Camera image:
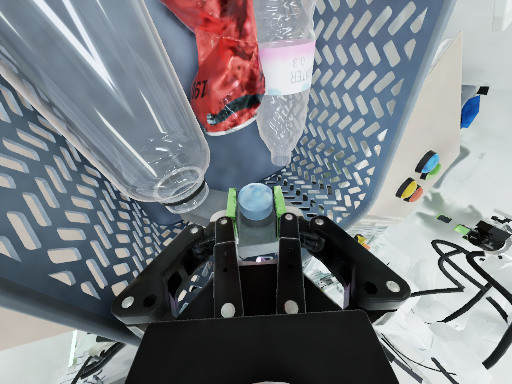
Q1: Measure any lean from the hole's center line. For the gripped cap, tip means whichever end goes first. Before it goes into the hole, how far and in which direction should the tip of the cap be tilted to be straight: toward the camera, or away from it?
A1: 12° toward the camera
